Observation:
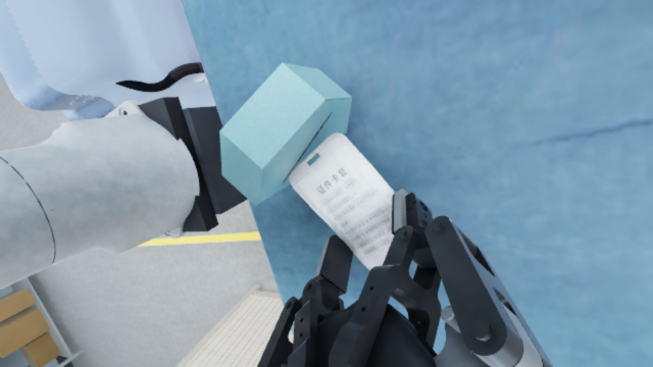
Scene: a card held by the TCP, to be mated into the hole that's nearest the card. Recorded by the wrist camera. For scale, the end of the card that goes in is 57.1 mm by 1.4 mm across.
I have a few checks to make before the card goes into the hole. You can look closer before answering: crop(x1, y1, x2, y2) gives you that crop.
crop(230, 30, 460, 260)
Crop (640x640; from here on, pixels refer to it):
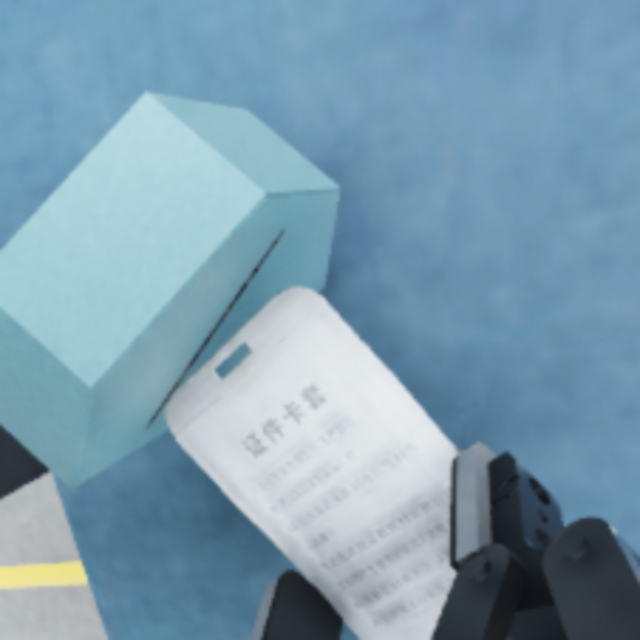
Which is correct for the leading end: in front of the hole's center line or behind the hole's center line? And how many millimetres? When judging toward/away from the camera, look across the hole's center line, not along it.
Unclear from this view: probably between 5.0 mm in front and 8.0 mm behind. A closer look or another angle would help.
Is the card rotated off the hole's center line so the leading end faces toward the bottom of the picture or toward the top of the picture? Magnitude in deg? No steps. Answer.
6 degrees up
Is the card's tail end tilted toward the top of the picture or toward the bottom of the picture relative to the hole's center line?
Down
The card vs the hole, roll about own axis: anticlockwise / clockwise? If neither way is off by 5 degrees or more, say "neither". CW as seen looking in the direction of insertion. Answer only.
neither
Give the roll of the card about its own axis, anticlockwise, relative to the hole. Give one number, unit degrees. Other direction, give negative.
+4
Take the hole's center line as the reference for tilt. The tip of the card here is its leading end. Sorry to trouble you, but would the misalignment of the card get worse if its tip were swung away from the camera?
No
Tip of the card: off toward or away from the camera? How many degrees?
Toward, 8°
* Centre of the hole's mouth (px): [208, 338]
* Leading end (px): [220, 348]
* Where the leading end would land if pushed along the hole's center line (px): [208, 338]
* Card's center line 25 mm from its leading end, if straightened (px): [297, 416]
